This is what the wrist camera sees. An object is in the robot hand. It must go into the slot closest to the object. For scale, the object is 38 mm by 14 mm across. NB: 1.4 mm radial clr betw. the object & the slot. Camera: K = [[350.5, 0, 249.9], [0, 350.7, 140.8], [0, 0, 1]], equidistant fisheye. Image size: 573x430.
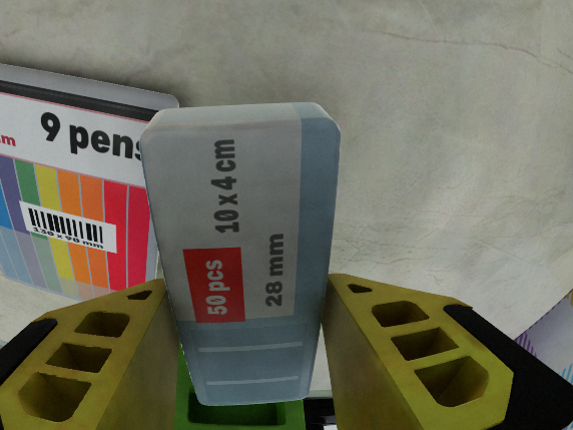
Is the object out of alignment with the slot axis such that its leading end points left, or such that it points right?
right

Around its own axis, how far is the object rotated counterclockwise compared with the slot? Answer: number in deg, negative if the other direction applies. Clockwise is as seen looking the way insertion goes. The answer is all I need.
0

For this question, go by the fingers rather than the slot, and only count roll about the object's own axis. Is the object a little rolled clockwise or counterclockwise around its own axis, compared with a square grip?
counterclockwise

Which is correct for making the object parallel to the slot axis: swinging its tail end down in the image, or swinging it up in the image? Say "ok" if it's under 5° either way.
down

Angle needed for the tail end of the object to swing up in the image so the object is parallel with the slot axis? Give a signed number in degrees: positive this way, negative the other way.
-13

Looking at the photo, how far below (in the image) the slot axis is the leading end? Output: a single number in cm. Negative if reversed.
-0.1

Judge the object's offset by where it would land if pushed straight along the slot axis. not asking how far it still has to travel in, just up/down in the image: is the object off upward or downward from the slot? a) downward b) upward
b
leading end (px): (252, 389)
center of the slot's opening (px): (237, 407)
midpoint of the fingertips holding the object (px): (247, 292)
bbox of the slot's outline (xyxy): [187, 385, 286, 425]
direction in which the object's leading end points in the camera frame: [0.03, 0.94, 0.35]
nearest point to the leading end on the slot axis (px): (252, 392)
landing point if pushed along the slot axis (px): (238, 404)
